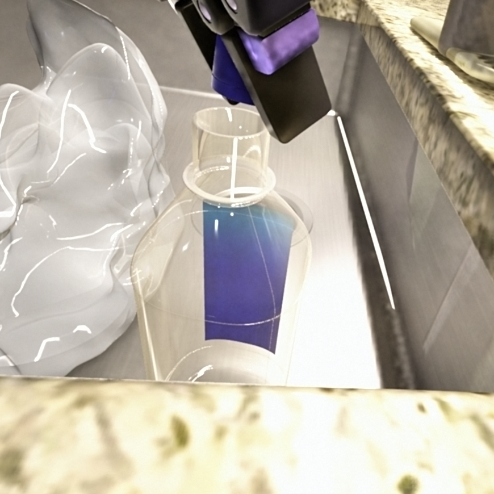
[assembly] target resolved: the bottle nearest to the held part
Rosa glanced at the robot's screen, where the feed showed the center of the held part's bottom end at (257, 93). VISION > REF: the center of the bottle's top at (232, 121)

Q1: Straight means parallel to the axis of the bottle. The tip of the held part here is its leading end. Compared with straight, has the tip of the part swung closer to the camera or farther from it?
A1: closer
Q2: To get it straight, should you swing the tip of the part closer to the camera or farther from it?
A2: farther
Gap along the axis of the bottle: 7.9 mm
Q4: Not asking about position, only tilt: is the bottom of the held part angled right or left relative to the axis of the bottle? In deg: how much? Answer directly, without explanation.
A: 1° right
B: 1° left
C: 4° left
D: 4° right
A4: C
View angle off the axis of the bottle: 67°
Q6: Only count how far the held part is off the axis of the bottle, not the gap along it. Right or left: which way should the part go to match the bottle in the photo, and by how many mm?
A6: Left, 7.8 mm
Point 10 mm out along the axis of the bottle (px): (233, 91)
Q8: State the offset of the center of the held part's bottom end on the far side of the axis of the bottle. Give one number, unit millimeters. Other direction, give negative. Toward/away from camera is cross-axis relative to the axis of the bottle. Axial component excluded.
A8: +6.8
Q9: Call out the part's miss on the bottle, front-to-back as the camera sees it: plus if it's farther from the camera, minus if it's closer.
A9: +6.8 mm
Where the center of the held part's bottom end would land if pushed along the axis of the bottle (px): (256, 116)
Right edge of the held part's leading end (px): (301, 101)
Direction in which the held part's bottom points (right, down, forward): [-0.23, 0.84, 0.49]
